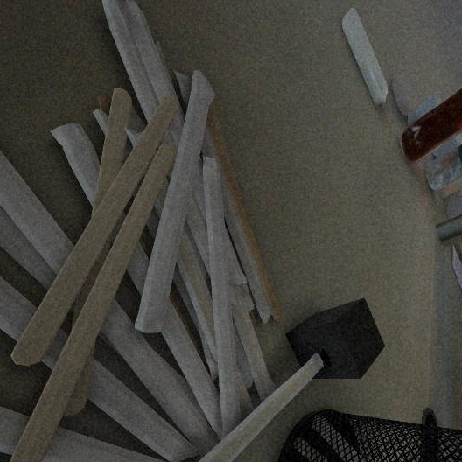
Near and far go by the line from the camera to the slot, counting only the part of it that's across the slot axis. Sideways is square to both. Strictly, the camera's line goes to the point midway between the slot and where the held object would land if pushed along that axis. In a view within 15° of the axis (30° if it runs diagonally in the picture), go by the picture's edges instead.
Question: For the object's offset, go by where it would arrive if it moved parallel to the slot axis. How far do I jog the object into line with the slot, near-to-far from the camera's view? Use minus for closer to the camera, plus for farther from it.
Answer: -3.3 mm
